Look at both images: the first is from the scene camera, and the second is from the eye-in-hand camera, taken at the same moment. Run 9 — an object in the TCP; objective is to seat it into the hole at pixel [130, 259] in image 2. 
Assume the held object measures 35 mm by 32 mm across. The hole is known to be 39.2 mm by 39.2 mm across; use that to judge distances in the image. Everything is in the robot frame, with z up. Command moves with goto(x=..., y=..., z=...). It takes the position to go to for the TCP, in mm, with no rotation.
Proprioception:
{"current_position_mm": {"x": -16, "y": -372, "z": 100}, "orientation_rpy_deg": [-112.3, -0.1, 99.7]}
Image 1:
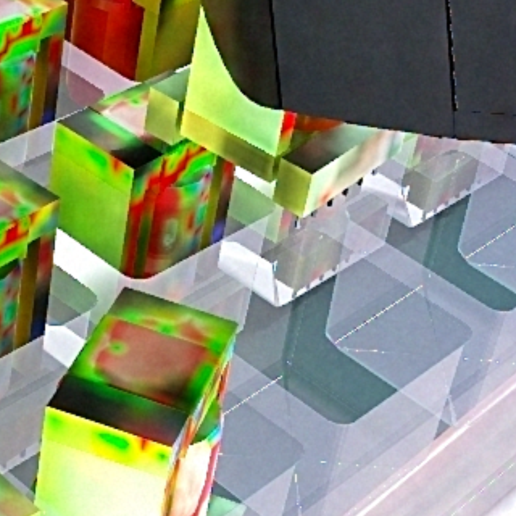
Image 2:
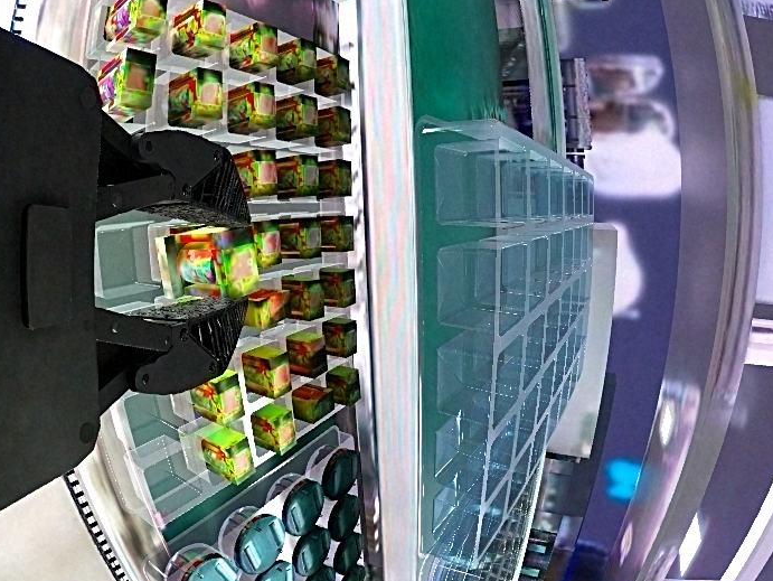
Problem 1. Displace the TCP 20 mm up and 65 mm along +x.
goto(x=49, y=-372, z=120)

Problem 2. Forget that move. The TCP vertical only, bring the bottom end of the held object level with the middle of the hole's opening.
goto(x=-16, y=-372, z=79)
